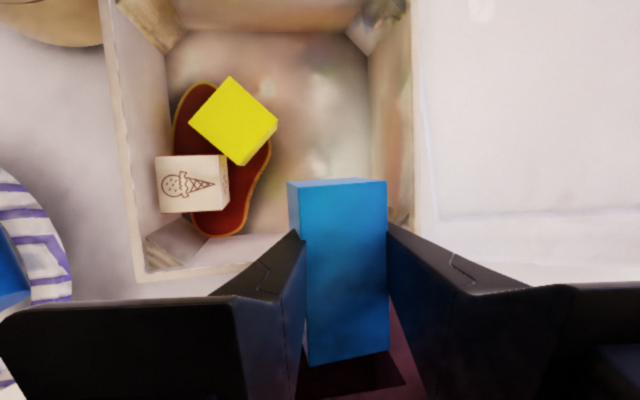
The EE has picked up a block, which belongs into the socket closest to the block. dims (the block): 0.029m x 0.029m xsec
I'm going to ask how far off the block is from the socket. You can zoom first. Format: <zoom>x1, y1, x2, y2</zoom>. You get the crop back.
<zoom>160, 80, 480, 400</zoom>
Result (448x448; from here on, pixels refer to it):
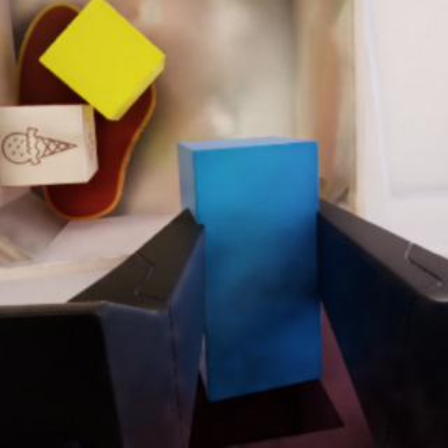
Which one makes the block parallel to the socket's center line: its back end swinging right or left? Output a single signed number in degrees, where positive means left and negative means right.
0.8
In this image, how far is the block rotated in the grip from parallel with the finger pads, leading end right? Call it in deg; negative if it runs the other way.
1.4
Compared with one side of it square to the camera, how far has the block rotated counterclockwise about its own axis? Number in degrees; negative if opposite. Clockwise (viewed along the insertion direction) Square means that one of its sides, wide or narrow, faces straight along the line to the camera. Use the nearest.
15.6
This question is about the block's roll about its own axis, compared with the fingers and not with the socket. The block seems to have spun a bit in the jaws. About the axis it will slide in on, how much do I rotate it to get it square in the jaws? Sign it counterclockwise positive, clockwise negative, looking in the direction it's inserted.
-12.5°
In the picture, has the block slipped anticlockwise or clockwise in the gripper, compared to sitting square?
anticlockwise
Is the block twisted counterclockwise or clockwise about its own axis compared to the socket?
Counterclockwise
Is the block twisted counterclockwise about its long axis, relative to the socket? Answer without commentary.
Yes
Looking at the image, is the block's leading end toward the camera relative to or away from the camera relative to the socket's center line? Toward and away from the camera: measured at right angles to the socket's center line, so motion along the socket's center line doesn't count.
Away
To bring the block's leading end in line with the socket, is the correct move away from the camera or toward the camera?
Toward
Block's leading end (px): (250,355)
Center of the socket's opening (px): (251,385)
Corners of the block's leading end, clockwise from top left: (189,337), (280,321), (323,378), (208,403)
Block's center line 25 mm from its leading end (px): (246,268)
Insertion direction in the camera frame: [0.07, 0.99, 0.13]
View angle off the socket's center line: 54.1°
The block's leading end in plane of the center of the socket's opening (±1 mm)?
Yes
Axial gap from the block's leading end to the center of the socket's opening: 0.6 mm
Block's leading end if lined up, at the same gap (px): (251,383)
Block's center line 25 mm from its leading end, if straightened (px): (244,268)
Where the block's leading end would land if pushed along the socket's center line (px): (250,357)
